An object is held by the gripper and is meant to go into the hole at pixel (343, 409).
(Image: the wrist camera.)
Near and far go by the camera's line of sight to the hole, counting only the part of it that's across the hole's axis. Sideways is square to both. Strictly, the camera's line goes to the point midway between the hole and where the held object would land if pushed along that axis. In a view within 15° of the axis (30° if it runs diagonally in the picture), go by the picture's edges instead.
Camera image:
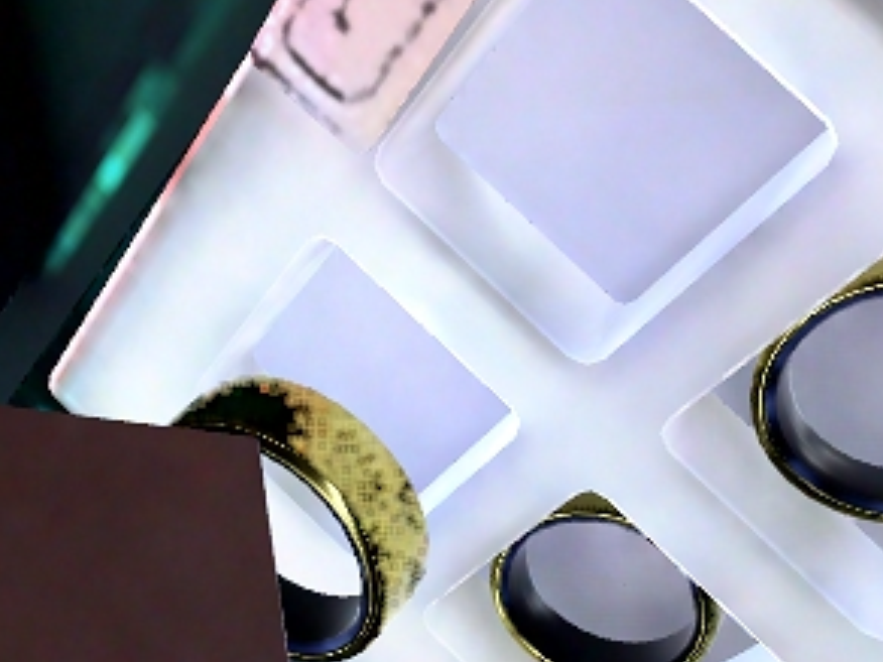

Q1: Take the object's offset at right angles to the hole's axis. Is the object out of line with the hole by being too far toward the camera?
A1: Yes
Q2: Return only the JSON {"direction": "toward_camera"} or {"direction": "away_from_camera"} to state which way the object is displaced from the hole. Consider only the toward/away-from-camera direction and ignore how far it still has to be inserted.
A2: {"direction": "toward_camera"}
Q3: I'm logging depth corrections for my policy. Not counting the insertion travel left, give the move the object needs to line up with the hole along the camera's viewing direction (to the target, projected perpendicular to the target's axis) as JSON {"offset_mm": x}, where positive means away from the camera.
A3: {"offset_mm": 12.4}
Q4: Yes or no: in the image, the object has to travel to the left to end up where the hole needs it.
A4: Yes
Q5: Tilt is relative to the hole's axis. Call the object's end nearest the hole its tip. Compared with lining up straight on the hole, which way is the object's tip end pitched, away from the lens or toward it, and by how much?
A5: Toward the lens, 9°
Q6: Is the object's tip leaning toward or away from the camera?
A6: It's leaning toward the camera.
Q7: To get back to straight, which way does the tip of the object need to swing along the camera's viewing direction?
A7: Away from the camera
